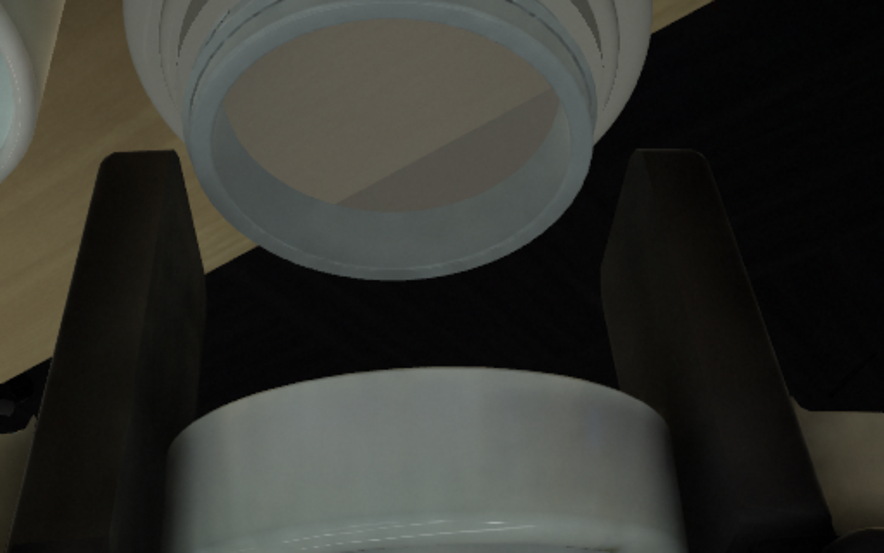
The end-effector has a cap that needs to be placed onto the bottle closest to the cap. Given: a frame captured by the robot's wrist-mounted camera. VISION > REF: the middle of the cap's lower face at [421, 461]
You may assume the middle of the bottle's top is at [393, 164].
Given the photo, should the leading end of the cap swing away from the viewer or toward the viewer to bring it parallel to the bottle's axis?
away
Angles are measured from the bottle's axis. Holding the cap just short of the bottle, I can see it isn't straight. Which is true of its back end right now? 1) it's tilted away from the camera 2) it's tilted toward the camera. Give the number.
1
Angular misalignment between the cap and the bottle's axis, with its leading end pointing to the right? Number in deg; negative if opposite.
-0.9
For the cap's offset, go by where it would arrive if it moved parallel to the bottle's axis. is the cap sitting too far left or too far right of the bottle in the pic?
too far right
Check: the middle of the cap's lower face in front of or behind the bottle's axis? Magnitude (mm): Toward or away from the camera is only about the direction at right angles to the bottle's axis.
12.2 mm behind
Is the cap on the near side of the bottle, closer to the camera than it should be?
No
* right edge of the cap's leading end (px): [663, 451]
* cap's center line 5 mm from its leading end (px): [423, 522]
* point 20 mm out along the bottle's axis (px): [395, 367]
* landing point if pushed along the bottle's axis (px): [415, 252]
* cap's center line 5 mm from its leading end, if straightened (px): [422, 520]
